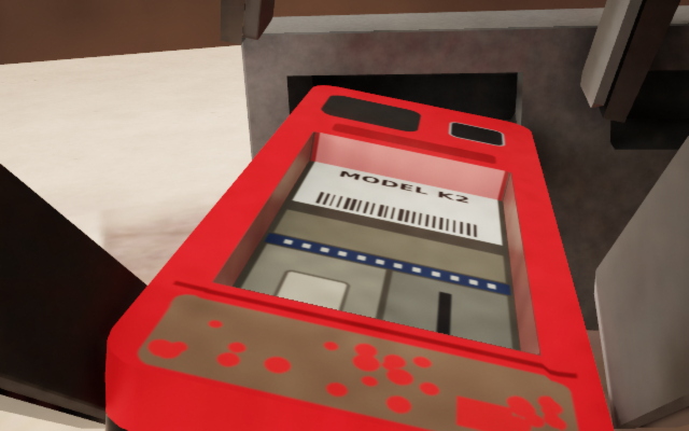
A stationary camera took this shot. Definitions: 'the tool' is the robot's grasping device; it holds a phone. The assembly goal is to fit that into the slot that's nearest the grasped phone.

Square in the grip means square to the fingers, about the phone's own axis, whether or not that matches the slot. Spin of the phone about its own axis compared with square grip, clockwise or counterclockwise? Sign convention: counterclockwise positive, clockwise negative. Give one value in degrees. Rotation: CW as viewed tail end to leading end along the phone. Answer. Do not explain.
-13

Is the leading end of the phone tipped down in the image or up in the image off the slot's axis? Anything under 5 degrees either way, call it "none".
none

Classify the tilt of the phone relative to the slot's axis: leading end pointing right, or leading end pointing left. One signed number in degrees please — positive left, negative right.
+1

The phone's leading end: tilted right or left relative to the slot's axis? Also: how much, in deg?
left, 1 degree

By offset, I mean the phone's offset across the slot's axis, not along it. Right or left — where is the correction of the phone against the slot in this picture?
Left

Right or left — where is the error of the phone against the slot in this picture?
Right

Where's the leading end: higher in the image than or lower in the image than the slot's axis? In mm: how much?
lower, 3.6 mm

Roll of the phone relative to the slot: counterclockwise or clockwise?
clockwise

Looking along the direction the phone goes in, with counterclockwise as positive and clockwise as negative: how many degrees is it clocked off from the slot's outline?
-12°

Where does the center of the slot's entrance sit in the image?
x=402, y=112

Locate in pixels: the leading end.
x=416, y=131

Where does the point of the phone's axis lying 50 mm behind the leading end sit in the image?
x=397, y=214

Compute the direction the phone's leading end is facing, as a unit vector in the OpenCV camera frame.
[0.14, -0.37, 0.92]

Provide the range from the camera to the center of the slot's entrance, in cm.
17.6 cm

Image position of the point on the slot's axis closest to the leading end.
x=401, y=114

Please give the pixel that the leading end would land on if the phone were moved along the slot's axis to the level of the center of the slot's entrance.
x=417, y=128
